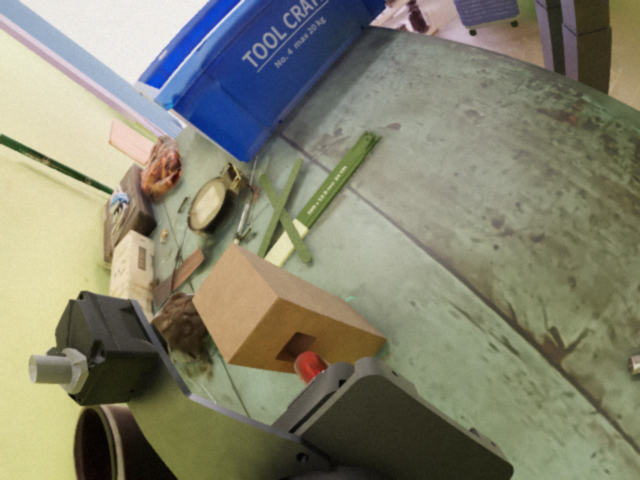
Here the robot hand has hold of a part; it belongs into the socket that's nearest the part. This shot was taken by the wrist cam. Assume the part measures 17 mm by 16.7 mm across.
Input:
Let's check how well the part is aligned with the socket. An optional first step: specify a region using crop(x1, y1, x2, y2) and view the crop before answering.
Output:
crop(240, 290, 340, 390)
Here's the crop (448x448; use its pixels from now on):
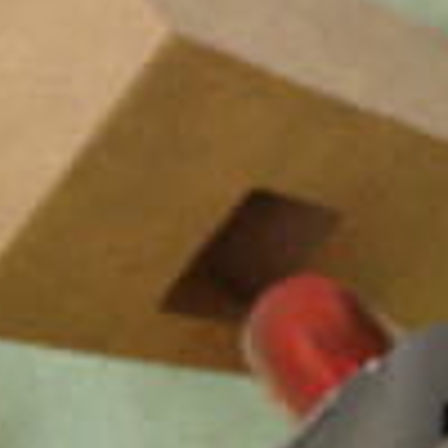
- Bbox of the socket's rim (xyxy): [152, 185, 346, 327]
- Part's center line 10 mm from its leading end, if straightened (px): [326, 352]
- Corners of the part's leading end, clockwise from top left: [234, 317], [287, 267], [329, 287], [280, 334]
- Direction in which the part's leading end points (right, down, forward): [-0.63, -0.55, 0.55]
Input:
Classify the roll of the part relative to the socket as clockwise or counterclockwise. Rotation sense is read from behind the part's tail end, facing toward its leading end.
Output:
Clockwise
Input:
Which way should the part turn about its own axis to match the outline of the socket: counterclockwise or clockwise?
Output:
Counterclockwise
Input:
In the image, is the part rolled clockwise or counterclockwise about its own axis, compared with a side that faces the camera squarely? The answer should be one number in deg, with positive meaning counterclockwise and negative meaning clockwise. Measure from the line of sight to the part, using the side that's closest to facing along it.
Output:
10
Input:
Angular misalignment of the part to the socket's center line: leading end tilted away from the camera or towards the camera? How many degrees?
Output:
Towards, 9°
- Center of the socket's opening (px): [252, 260]
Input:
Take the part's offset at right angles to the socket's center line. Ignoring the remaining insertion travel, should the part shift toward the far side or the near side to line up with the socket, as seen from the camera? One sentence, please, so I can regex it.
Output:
It should shift toward the near side.
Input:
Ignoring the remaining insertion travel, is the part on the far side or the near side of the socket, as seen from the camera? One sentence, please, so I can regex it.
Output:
It is on the far side.
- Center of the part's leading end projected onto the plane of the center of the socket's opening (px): [265, 280]
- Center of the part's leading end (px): [283, 302]
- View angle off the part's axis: 69°
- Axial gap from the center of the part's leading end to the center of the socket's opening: 4.4 mm
